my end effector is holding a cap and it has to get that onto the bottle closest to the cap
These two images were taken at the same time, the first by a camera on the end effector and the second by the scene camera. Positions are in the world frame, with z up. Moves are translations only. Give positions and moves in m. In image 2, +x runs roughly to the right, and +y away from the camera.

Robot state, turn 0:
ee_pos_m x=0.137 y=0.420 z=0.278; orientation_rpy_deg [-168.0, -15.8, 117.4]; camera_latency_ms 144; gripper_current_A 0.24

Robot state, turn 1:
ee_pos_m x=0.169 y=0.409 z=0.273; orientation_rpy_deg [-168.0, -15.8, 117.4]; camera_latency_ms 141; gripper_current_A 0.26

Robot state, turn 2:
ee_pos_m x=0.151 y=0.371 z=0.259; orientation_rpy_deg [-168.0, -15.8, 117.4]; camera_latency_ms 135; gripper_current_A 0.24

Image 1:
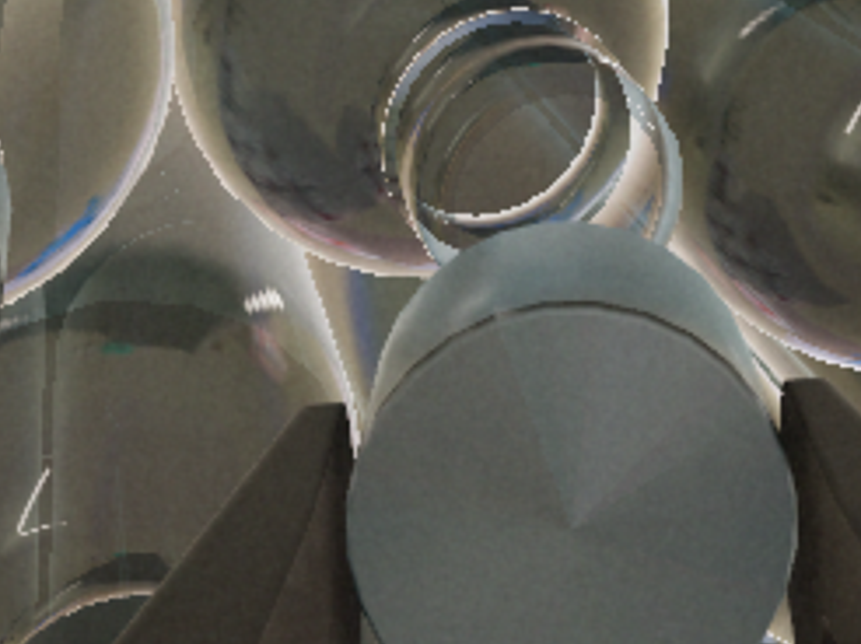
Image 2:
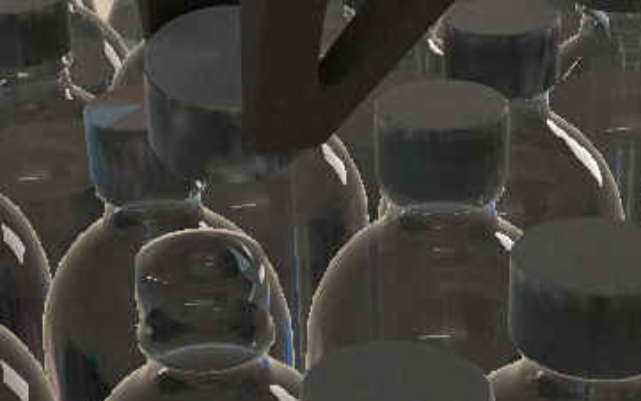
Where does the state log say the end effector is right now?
x=0.151 y=0.371 z=0.259
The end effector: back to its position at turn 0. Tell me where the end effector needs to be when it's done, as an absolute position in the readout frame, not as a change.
x=0.137 y=0.420 z=0.278
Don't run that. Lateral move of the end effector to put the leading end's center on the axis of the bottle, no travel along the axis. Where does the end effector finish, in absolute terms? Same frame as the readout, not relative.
x=0.144 y=0.377 z=0.259
